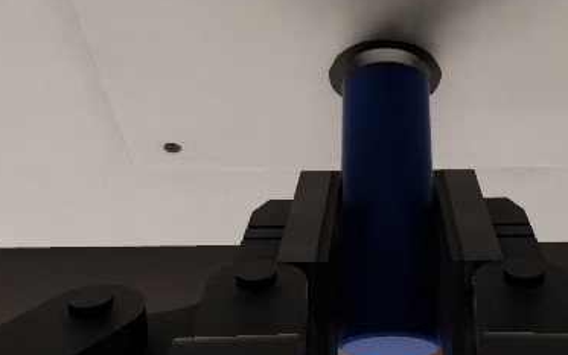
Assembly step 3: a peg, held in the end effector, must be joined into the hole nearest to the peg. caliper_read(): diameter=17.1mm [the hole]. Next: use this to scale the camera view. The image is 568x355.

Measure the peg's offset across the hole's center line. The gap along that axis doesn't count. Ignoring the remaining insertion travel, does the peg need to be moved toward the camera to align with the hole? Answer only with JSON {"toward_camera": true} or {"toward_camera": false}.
{"toward_camera": false}
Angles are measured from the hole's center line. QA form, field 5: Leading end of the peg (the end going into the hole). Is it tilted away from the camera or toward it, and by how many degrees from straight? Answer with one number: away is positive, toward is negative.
-8°
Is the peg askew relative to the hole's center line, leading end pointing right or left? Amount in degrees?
0 degrees
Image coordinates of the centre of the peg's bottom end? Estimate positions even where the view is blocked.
(385, 82)
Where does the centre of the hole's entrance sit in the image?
(385, 76)
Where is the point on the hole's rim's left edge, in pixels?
(340, 77)
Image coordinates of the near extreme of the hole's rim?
(385, 47)
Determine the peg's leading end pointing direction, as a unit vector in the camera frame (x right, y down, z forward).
[-0.01, -0.83, 0.55]
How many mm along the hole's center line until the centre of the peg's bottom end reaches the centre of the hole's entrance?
3.7 mm
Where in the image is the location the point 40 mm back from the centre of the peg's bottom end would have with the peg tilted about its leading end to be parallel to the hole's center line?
(388, 280)
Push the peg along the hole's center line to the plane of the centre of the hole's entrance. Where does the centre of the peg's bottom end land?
(385, 66)
